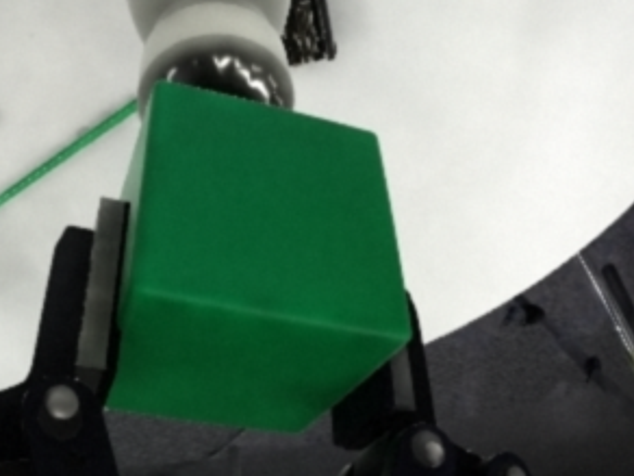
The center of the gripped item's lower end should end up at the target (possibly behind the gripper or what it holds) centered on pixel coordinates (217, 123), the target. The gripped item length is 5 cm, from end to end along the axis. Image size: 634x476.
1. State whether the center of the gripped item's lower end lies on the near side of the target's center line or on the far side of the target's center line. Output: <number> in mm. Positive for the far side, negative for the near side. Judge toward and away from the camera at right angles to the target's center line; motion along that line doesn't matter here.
-2.9
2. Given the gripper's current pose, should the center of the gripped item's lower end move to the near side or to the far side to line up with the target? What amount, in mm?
far side, 2.9 mm
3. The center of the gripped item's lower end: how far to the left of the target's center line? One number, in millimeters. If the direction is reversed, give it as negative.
-3.4
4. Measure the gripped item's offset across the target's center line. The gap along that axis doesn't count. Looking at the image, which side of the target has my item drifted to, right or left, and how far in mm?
Right, 3.4 mm
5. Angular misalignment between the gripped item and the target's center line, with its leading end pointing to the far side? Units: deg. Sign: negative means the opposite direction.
-6
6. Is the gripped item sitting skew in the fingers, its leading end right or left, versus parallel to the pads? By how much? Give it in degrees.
0 degrees
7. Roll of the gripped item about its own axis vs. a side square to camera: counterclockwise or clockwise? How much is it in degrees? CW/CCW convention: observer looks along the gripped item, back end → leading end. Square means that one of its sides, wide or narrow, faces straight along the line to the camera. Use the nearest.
clockwise, 18 degrees
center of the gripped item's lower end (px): (235, 178)
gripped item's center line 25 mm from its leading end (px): (235, 269)
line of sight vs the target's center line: 37 degrees
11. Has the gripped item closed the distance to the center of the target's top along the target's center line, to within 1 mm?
no
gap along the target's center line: 25.1 mm
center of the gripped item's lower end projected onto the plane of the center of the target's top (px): (230, 113)
